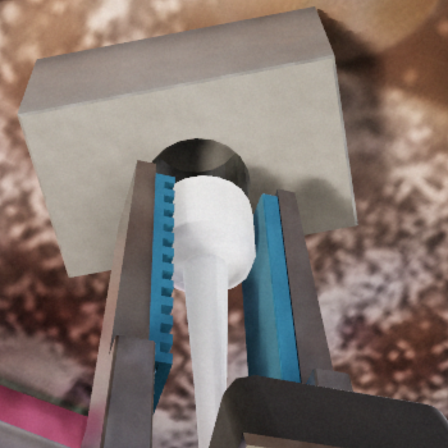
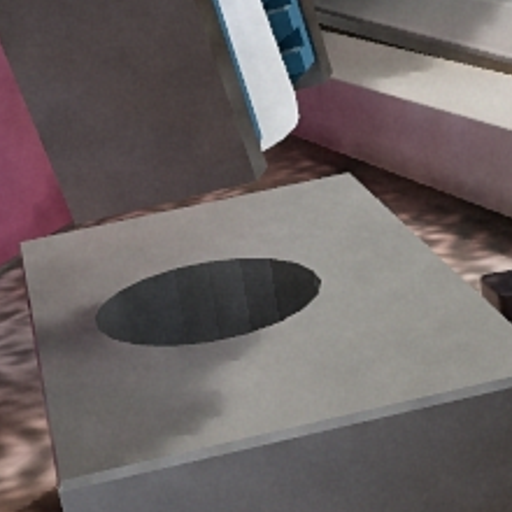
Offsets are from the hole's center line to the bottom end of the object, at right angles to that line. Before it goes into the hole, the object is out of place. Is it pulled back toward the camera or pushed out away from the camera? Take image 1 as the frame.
Pulled back
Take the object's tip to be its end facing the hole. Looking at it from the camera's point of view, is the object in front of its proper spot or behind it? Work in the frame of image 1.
front
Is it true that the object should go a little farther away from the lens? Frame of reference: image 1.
Yes
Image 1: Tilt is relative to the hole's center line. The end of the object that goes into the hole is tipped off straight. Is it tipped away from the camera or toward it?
toward
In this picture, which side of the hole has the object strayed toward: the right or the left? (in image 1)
It has strayed toward the right.
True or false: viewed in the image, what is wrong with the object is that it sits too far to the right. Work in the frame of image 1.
True
